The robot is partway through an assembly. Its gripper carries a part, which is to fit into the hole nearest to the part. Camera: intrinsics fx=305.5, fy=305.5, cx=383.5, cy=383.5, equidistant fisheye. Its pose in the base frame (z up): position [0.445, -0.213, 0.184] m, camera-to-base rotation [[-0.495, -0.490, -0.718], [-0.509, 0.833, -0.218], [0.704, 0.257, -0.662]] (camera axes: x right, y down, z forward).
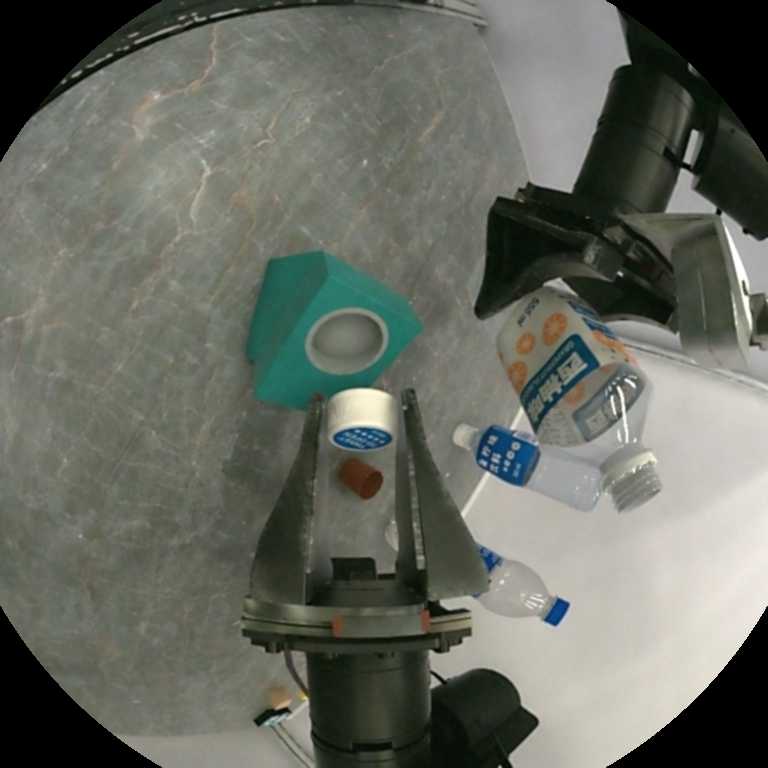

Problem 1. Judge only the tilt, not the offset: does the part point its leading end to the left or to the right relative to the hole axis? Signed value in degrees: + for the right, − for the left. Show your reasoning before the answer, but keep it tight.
Leading end at [362, 406]
10 mm back along its center line: [362, 427]
If it were straight, that would be at [367, 424]
The difference has a component of 5.7 px to the left
At about 2.37 px/mm, that's 5.7 / 2.37 = 2.4 mm
Its tail end leans asin(2.4 / 10) = 14° that way, so its leading end points to the right
Final answer: 14

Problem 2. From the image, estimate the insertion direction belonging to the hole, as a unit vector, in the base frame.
[0.00, -0.60, -0.80]

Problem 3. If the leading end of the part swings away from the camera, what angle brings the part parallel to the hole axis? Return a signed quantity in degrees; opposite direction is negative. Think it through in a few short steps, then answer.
If it were straight, the part would be seen about 52° from end-on
It's seen about 62° from end-on
Its tail end leans 62 - 52 = 10° further from the camera, so its leading end points nearer to the camera
Final answer: 10

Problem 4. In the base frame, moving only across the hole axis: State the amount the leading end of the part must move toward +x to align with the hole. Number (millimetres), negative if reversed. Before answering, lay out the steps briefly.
Move to the right ≈ 1.0 mm, along [-0.40, -0.73, 0.55]
Move further from the camera ≈ -16.1 mm, along [-0.91, 0.32, -0.24]
x: 1.0 × -0.4 + -16.1 × -0.91 = 14.3 mm
Final answer: 14.3

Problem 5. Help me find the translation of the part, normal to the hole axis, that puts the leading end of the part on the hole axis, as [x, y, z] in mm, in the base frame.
[14.4, -5.9, 4.5]

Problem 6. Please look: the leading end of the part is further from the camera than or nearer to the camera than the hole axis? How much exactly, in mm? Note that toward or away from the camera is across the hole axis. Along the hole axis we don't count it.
16.1 mm further

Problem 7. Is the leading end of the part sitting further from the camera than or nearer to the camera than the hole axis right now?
Further

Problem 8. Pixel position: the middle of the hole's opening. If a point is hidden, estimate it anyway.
[347, 343]

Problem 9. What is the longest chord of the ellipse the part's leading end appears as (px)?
70

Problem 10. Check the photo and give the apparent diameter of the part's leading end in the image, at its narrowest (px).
33

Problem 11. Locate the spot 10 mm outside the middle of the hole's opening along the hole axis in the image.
[351, 358]

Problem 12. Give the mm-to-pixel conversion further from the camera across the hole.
1.7

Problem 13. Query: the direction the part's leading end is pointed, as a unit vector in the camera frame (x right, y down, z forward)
[-0.03, -0.84, 0.54]

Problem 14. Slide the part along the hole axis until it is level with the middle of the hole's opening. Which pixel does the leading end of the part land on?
[352, 368]
